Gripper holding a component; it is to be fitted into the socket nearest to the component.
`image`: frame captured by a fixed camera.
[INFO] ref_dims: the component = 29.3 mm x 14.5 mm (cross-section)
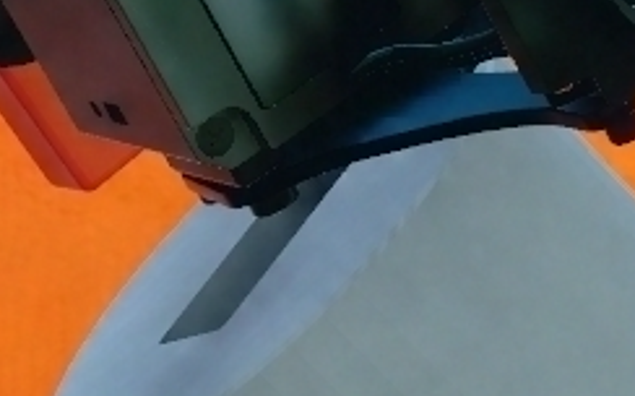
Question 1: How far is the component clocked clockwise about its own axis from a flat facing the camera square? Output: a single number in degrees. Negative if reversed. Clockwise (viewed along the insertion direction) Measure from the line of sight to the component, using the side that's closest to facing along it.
-15

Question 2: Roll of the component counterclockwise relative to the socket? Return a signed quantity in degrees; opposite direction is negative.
-13

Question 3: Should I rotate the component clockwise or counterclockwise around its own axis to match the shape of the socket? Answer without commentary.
counterclockwise

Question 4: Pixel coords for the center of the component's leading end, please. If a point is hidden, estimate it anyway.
x=154, y=126

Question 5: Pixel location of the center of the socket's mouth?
x=260, y=246

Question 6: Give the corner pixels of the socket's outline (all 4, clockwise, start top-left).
x=296, y=167, x=364, y=145, x=221, y=329, x=155, y=345

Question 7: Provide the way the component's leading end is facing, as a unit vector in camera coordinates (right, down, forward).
[0.56, 0.78, 0.29]

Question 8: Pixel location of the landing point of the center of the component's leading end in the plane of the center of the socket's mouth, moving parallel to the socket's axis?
x=264, y=237
